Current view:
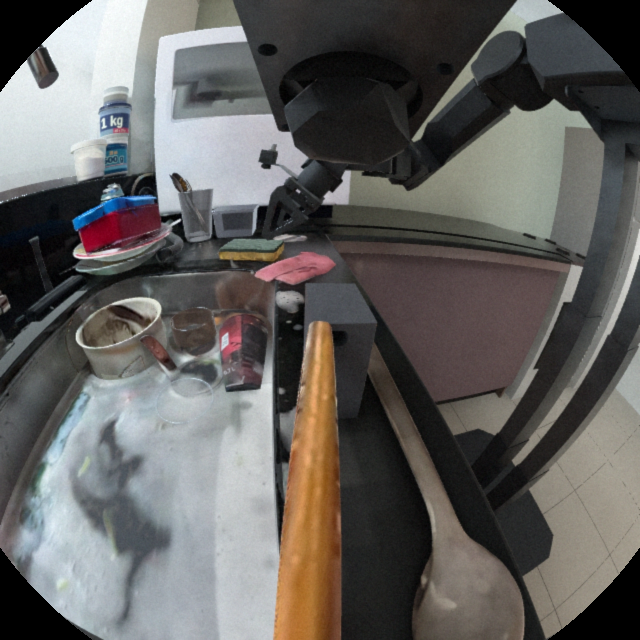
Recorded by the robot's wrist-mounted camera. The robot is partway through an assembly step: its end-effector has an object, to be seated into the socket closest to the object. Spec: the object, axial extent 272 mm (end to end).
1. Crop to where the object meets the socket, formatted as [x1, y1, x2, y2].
[250, 290, 400, 440]
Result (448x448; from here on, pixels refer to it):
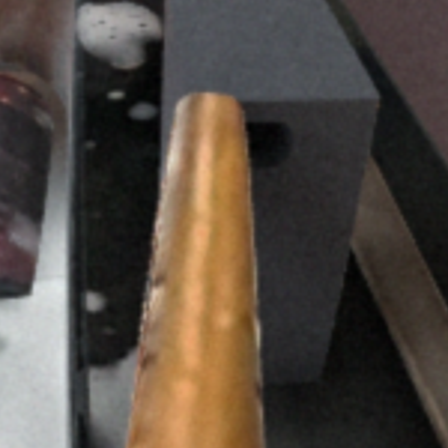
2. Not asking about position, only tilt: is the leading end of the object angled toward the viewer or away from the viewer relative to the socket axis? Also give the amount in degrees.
Toward, 3°
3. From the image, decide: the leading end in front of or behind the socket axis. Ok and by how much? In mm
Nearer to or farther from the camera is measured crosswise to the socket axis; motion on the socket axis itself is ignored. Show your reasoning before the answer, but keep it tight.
Leading end at (209, 112), socket at (252, 145)
Gap along the axis ≈ 4.6 mm
Pushed straight in, it lands at (206, 97)
Its miss has a component of 57.9 px toward the viewer
Scale that way ≈ 4.85 px/mm
Offset = 57.9 / 4.85 = 11.9 mm
=> In front, 11.9 mm
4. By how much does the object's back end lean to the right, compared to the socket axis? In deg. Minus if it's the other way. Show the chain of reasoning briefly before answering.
Leading end at (209, 112)
50 mm back along its center line: (199, 368)
If it were straight, that would be at (258, 344)
The difference has a component of 64.6 px to the left
At about 8.67 px/mm, that's 64.6 / 8.67 = 7.5 mm
Its back end leans asin(7.5 / 50) = 9° that way, so its leading end points to the right
=> -9
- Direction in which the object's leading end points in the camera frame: [0.02, -0.58, 0.82]
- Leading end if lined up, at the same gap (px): (256, 160)
